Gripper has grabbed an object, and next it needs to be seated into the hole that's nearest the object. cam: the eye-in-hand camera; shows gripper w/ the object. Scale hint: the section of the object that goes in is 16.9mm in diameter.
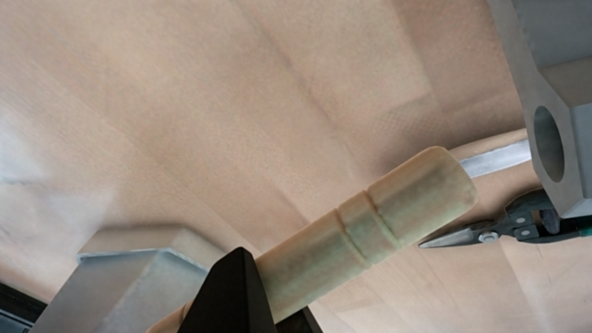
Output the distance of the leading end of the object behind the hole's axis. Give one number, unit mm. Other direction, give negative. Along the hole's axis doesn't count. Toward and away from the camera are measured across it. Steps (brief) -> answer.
Leading end at (462, 169), hole at (547, 144)
Gap along the axis ≈ 19.8 mm
Pushed straight in, it lands at (561, 151)
Its miss has a component of 11.6 px toward the viewer
Scale that way ≈ 1.51 px/mm
Offset = 11.6 / 1.51 = 7.7 mm
Final answer: -7.7
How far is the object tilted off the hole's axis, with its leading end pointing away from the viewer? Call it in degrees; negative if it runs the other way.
1
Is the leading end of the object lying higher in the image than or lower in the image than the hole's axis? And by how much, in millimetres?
lower, 2.2 mm
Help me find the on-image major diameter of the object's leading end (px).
68 px
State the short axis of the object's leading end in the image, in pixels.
7 px
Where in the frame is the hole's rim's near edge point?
(561, 141)
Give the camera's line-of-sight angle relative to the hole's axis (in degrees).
74°
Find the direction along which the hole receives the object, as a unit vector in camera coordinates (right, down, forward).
[0.93, -0.19, -0.31]
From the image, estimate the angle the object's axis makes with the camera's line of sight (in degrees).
84°
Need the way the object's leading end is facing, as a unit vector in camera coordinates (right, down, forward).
[0.80, -0.56, -0.23]
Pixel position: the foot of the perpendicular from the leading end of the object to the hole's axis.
(457, 160)
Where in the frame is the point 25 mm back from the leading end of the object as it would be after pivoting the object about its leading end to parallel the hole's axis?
(355, 188)
